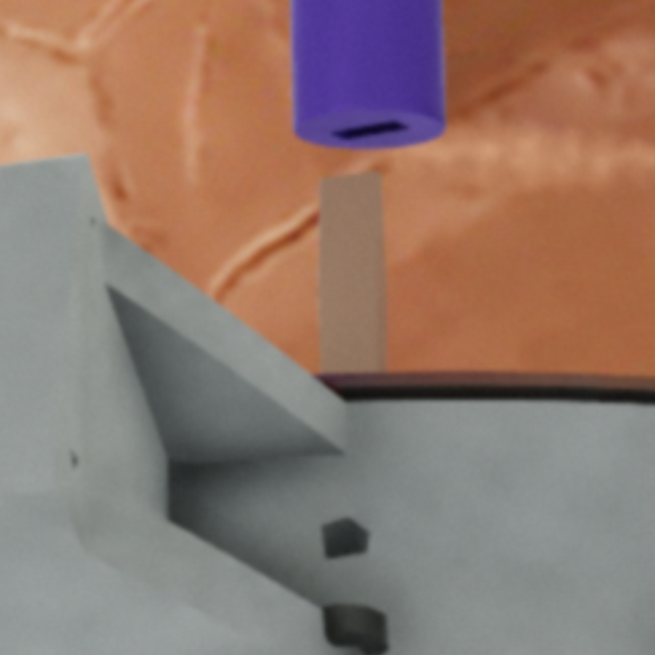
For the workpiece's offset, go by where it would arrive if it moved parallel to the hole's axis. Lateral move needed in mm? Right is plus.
2 mm

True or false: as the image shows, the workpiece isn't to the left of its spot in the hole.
False

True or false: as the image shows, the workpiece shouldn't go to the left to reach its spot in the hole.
True

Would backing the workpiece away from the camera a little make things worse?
No

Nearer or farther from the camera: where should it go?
farther
